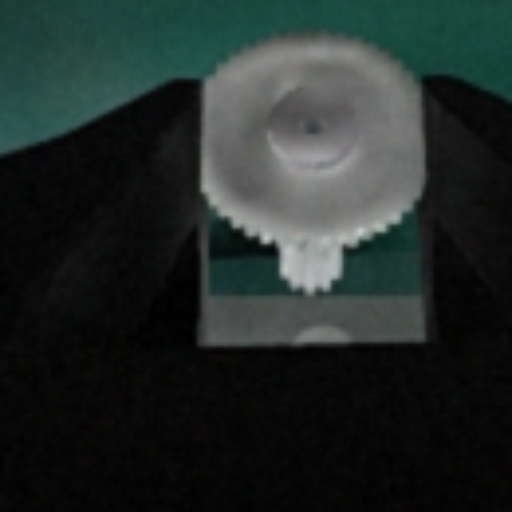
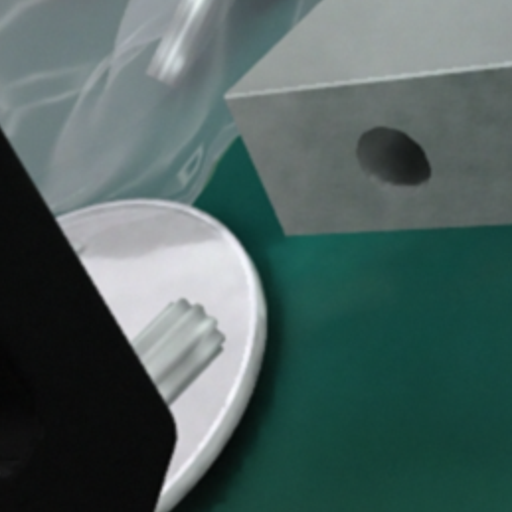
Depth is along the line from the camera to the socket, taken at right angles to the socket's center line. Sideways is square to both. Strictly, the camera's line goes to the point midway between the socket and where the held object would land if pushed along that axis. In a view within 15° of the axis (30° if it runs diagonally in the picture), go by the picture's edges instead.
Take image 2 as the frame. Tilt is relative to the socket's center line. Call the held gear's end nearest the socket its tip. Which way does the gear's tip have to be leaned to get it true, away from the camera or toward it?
Away
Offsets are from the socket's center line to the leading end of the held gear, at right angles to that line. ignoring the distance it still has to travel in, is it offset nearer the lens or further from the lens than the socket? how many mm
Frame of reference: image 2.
nearer the lens, 1.0 mm
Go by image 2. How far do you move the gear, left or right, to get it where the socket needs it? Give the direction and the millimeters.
3.7 mm right
